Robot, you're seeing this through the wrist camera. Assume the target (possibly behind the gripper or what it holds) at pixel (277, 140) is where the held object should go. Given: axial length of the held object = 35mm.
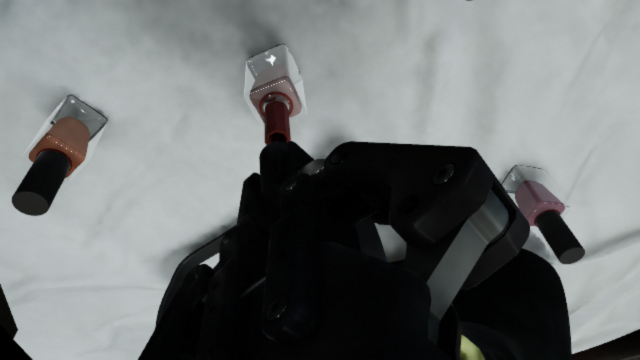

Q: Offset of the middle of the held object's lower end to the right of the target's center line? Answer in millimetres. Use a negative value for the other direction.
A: -0.2
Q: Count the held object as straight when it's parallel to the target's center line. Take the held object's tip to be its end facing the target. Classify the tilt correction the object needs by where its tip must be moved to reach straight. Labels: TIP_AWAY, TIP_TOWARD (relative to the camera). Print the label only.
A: TIP_TOWARD
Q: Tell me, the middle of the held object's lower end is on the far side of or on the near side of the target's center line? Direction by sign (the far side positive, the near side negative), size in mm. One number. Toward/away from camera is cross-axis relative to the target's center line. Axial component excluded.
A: -2.7
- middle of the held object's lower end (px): (278, 158)
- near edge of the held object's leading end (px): (277, 141)
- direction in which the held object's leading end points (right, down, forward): [-0.14, -0.52, 0.84]
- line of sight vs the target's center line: 35°
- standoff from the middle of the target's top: 17.6 mm
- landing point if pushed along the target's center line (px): (277, 136)
